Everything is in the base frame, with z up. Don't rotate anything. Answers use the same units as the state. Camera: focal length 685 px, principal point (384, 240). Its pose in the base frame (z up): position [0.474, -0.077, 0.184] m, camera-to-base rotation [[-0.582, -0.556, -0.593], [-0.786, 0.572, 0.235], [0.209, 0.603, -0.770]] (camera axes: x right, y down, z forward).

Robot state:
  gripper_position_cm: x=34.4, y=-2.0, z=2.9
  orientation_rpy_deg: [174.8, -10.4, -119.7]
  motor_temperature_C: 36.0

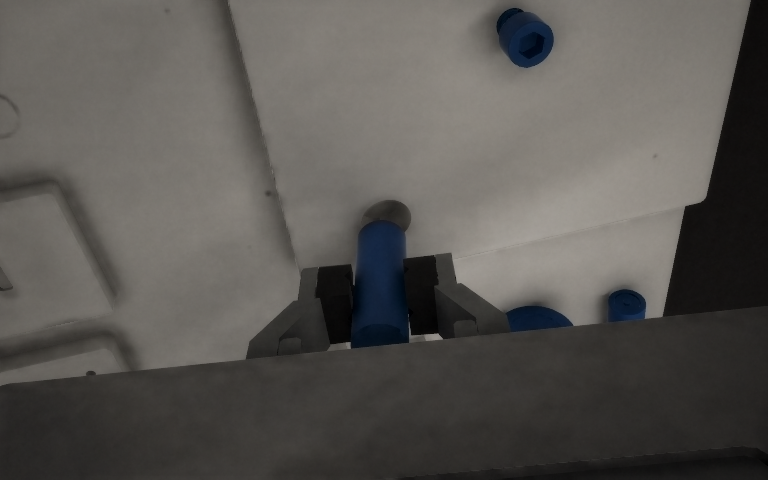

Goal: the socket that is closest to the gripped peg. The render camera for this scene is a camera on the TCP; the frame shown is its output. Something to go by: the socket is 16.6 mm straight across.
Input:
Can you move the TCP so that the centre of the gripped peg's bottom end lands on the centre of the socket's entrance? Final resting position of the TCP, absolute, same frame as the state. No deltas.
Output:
x=34.6, y=-2.4, z=2.6
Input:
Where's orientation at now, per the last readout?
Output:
[174.8, -10.4, -119.7]
